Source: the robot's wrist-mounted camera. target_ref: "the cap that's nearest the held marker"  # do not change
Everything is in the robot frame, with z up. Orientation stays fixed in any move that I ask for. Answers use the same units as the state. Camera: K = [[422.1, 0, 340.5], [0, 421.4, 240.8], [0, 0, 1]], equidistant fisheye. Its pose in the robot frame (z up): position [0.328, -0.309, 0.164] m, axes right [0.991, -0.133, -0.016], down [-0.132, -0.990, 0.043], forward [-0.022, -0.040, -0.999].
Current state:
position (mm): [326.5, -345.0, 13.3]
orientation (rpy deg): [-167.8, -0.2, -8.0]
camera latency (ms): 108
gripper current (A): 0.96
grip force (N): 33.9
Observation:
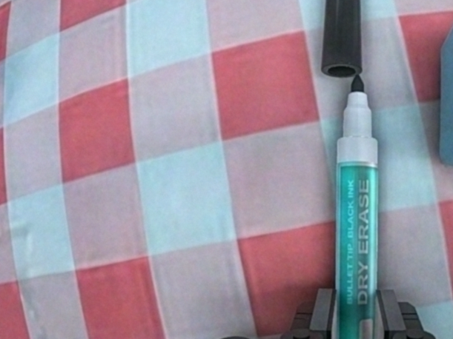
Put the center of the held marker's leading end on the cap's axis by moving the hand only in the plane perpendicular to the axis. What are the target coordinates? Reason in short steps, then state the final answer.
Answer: Now at [326.5, -345.0, 13.3]
Move by [-6.0, 0.9, 0.1]
x: 326.5 - 6.0 = 320.5
y: -345.0 + 0.9 = -344.1
z: 13.3 + 0.1 = 13.4
Answer: [320.5, -344.1, 13.4]
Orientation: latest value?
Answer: [-167.8, -0.2, -8.0]
